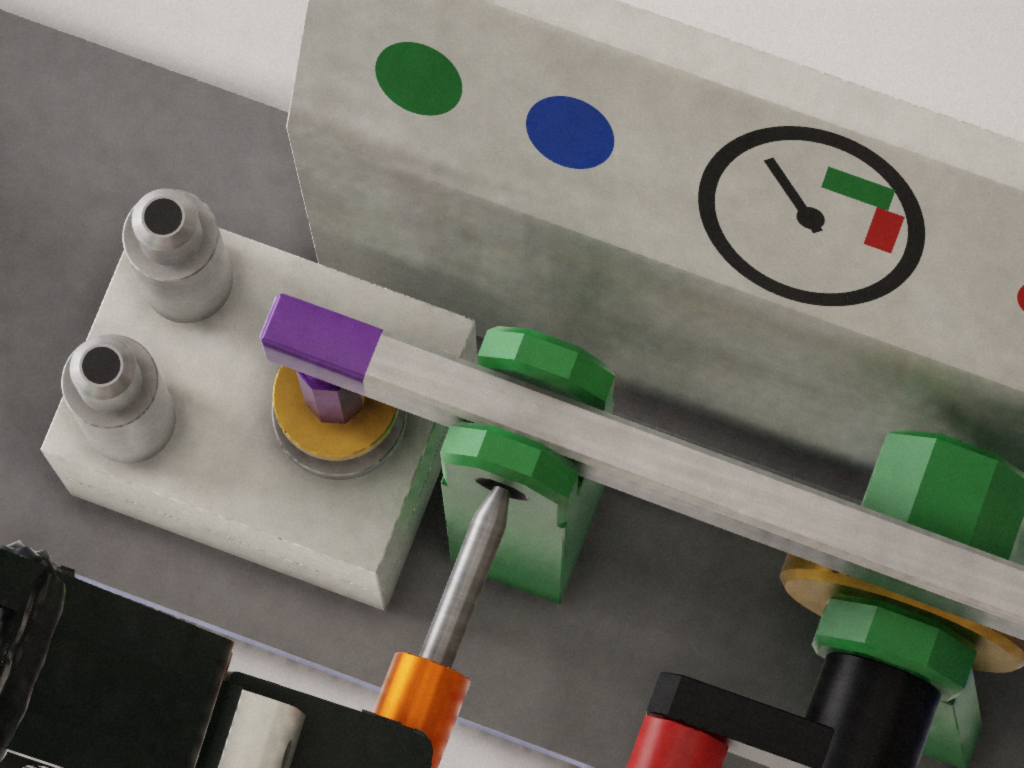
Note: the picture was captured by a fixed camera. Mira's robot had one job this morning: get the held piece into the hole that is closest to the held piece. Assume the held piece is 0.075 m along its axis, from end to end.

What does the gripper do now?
Shift the held piece 0.64 cm away from the viewer. Then guide it straight in.
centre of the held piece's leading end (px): x=502, y=489
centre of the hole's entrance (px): x=501, y=488
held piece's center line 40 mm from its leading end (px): x=418, y=703
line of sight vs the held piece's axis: 80.5 degrees
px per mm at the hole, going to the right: 5.7
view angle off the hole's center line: 79.3 degrees
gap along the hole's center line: 0.12 cm
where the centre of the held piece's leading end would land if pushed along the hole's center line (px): x=504, y=482
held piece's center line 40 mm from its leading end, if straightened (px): x=418, y=702
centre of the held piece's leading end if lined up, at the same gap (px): x=499, y=495
